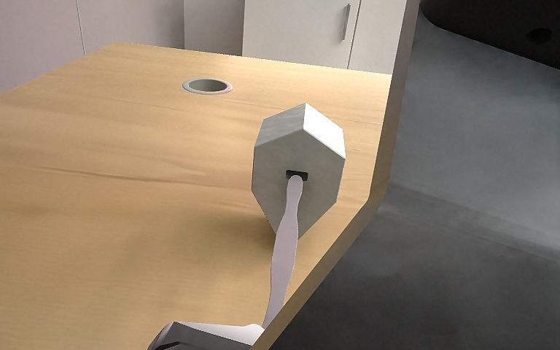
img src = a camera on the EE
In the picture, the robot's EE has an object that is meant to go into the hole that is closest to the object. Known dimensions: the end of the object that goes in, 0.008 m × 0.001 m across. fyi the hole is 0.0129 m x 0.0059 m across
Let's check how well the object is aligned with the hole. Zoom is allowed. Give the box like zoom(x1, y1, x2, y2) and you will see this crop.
zoom(250, 140, 350, 240)
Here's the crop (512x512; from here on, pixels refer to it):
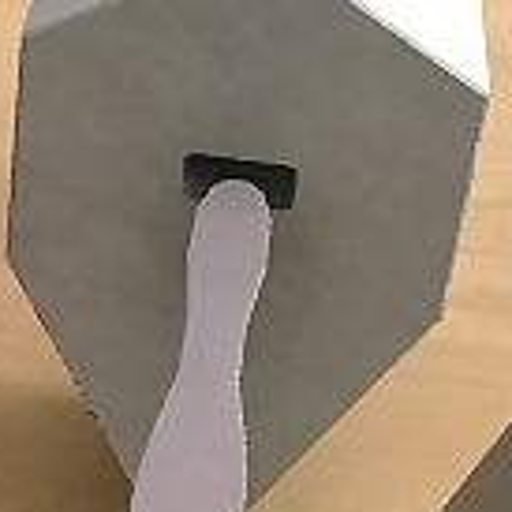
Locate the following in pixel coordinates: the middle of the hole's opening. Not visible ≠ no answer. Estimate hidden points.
(238, 182)
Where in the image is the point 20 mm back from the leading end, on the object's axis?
(221, 288)
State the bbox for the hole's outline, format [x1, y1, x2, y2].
[177, 151, 300, 212]
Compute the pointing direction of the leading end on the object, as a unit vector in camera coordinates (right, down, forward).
[0.12, -0.52, 0.84]
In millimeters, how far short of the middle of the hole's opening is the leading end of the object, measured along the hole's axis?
6.4 mm
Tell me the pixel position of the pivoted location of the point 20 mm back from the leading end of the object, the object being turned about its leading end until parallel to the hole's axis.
(227, 285)
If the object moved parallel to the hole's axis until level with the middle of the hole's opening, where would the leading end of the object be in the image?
(242, 152)
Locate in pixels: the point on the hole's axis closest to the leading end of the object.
(235, 212)
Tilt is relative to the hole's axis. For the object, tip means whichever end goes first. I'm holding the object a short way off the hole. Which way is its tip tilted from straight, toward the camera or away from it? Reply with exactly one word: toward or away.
toward
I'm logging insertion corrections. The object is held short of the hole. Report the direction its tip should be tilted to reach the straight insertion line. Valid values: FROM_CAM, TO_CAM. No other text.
FROM_CAM
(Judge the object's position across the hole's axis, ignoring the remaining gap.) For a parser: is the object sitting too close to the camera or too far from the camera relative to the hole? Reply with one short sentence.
It is too close to the camera.
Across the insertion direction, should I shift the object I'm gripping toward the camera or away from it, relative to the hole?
I should shift it away from the camera.
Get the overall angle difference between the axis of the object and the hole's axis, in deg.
2
